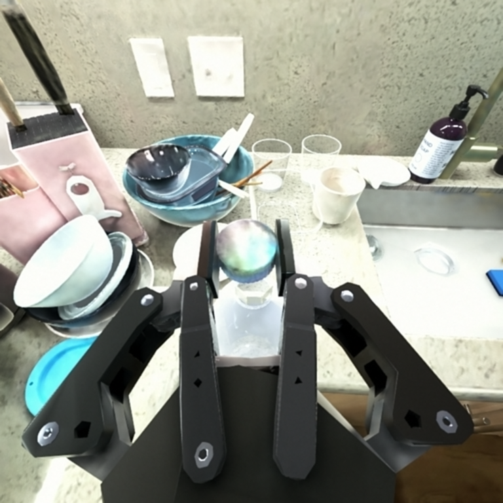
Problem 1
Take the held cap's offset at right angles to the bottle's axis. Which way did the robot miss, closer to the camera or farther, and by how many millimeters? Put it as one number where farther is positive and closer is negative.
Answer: -6.2 mm
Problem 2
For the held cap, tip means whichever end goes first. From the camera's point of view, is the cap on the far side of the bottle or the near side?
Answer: The near side
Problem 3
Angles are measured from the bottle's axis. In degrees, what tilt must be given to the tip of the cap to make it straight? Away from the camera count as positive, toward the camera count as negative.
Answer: -9°
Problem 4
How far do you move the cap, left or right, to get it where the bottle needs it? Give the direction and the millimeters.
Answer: 4.0 mm right
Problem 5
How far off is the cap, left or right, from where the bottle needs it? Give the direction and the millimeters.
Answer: 4.0 mm left
